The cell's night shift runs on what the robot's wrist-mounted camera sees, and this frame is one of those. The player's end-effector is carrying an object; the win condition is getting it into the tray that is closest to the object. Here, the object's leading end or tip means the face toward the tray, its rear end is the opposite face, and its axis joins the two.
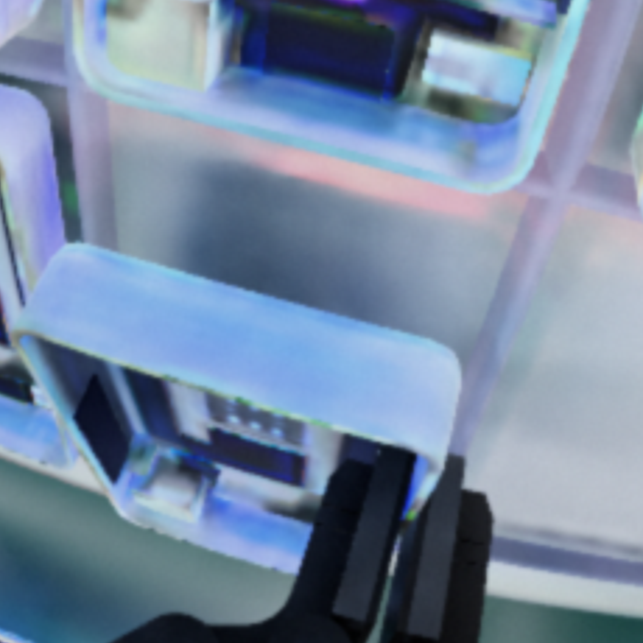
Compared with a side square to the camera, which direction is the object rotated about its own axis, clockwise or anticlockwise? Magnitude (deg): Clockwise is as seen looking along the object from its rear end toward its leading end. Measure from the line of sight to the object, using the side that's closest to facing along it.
Anticlockwise, 8 degrees

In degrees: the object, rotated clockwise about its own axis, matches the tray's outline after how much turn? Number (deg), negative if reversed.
0

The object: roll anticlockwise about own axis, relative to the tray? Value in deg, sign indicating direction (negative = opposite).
0

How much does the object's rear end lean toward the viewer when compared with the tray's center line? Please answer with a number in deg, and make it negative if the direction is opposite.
-12

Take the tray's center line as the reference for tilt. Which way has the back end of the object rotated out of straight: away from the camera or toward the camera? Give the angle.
Away from the camera, 12°

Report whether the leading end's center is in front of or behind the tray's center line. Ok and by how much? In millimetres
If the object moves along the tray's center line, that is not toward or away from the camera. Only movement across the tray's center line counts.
Behind, 4 mm

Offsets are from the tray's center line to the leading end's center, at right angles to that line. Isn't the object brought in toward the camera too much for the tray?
No
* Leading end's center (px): x=259, y=422
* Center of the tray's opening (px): x=278, y=371
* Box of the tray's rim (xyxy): [80, 90, 549, 541]
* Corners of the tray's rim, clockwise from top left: x=80, y=90, x=549, y=199, x=410, y=541, x=127, y=462
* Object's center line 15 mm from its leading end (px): x=236, y=486
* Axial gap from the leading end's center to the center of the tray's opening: 11 mm
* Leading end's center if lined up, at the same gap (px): x=262, y=412
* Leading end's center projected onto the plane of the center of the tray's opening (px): x=274, y=381
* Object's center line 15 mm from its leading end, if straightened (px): x=237, y=480
